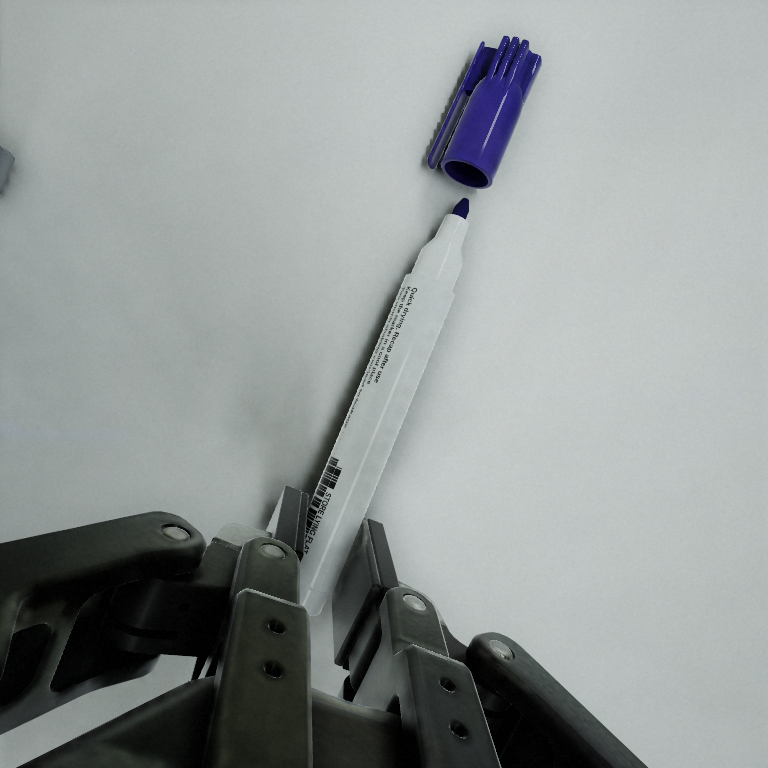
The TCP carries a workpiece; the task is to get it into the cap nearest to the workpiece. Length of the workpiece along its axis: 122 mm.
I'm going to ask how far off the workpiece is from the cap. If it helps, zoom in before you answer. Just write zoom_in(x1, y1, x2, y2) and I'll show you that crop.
zoom_in(400, 130, 550, 280)
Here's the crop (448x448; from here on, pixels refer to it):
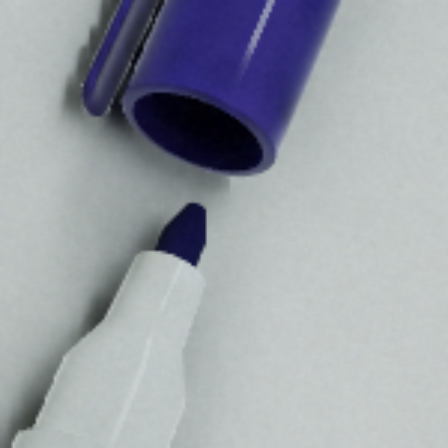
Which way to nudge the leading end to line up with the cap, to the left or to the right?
Left
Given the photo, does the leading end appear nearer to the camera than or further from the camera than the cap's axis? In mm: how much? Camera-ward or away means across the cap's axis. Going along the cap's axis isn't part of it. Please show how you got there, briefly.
Leading end at (198, 203), cap at (197, 133)
Gap along the axis ≈ 4.7 mm
Pushed straight in, it lands at (217, 159)
Its miss has a component of 16.9 px further from the camera
Scale that way ≈ 4.5 px/mm
Offset = 16.9 / 4.5 = 3.8 mm
Answer: Further, 3.8 mm
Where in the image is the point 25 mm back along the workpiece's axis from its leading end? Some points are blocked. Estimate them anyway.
(102, 434)
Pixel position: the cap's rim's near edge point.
(209, 103)
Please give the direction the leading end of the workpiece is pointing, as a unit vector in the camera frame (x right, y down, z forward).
[0.38, -0.92, 0.13]
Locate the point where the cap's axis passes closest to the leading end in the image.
(178, 178)
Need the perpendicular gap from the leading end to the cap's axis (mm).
4.6 mm
